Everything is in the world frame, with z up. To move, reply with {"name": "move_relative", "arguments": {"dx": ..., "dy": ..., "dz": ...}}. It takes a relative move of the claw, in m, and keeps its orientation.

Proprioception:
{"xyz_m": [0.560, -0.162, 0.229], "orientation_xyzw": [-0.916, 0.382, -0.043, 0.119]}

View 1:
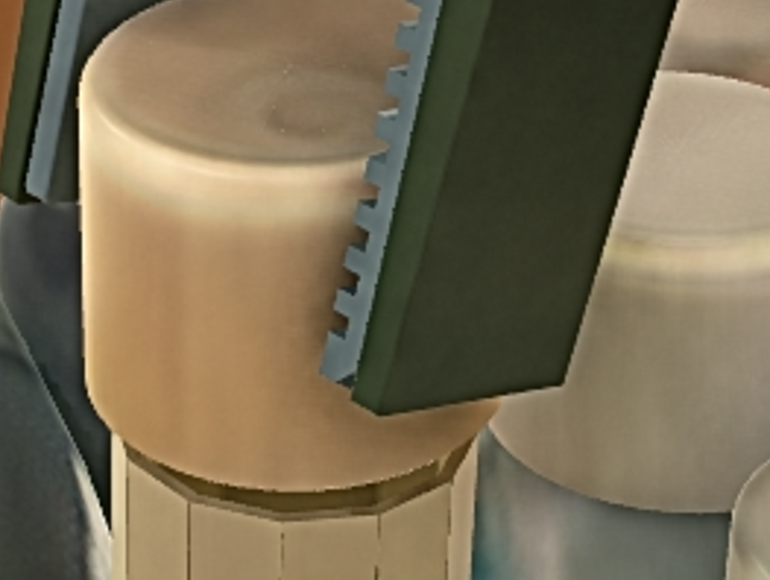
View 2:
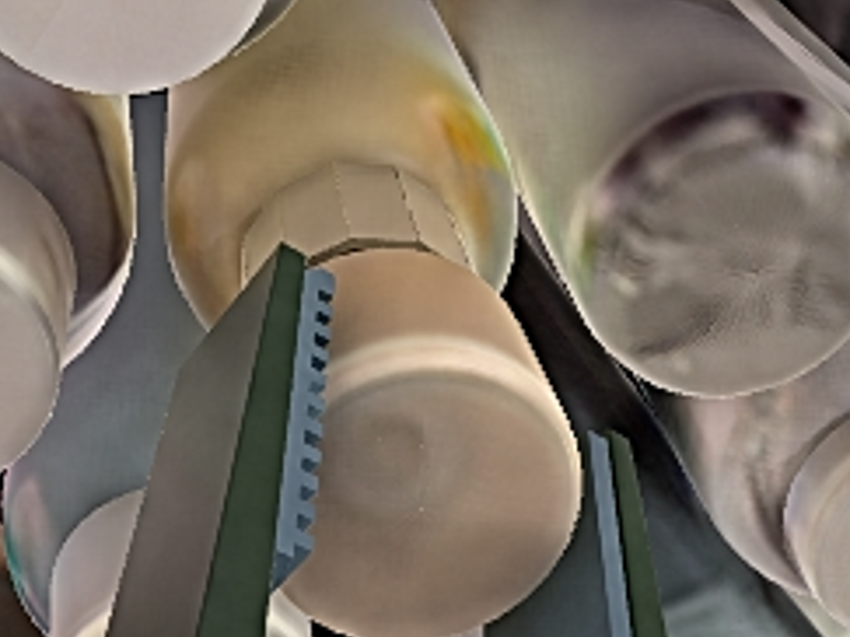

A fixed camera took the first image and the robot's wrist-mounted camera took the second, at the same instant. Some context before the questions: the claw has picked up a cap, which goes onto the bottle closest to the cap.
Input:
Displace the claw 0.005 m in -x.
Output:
{"name": "move_relative", "arguments": {"dx": -0.005, "dy": 0.000, "dz": 0.000}}
